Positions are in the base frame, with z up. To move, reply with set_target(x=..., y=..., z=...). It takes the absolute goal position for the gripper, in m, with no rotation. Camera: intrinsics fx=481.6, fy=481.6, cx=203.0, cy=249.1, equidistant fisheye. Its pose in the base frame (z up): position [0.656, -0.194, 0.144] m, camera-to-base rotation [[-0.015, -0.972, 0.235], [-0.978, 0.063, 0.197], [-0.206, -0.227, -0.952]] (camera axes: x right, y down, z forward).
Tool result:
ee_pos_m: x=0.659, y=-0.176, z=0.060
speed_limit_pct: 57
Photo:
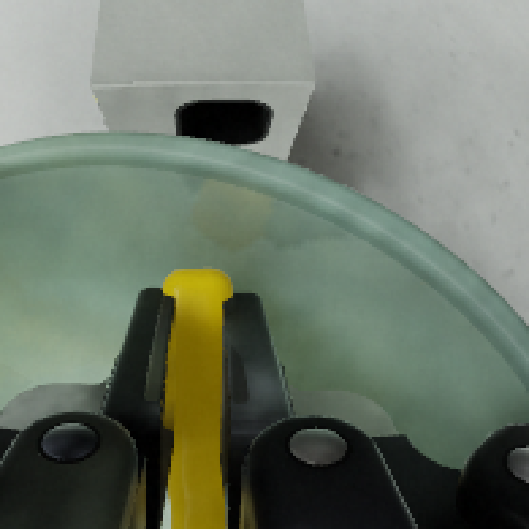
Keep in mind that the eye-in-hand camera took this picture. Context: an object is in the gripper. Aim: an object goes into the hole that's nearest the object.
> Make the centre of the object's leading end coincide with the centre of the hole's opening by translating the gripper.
set_target(x=0.689, y=-0.180, z=0.054)
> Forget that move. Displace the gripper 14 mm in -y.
set_target(x=0.659, y=-0.190, z=0.060)
